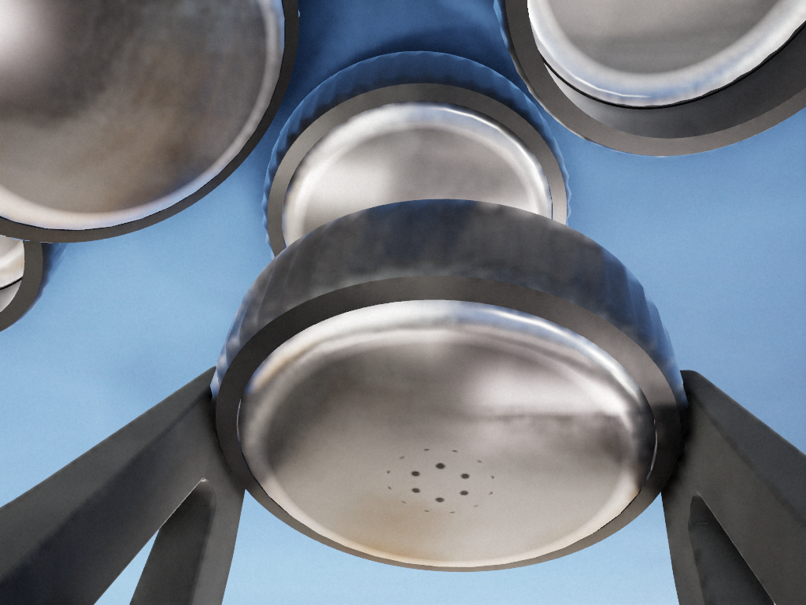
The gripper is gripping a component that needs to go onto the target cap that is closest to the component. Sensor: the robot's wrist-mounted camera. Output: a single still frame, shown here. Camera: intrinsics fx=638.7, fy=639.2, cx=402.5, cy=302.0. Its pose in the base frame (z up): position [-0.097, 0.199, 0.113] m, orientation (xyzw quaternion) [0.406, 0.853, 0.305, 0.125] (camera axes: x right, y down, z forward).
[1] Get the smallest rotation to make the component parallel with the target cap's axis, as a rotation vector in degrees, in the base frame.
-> [-4, -5, 0]
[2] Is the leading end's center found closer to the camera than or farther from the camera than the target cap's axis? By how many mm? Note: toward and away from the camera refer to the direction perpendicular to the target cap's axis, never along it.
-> closer, 0.3 mm
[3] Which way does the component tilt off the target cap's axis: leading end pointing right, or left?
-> right
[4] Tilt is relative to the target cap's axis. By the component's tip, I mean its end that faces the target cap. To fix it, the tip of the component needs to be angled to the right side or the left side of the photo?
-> It needs to be angled to the left side.
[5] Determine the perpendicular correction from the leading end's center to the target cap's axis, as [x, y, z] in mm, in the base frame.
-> [1.4, -1.0, 0.0]
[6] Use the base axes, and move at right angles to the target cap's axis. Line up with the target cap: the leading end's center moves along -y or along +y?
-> -y
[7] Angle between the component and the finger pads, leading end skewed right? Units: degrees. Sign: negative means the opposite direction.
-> -0.6
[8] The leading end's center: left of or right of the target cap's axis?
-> right
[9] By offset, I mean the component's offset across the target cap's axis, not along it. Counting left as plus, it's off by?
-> -1.6 mm
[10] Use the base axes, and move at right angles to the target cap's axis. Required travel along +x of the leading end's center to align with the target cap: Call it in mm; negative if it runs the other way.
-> 1.4
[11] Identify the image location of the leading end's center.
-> (444, 380)
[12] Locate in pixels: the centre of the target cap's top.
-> (418, 242)
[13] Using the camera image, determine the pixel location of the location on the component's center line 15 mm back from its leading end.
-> (440, 473)
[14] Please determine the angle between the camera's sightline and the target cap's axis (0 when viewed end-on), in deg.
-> 33.2 degrees
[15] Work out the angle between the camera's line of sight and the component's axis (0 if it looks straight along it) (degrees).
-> 46.3 degrees
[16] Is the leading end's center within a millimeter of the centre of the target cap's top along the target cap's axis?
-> no
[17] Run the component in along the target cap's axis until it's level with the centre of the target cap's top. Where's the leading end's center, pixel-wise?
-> (427, 239)
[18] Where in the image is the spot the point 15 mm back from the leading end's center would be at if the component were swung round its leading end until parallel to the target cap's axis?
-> (454, 472)
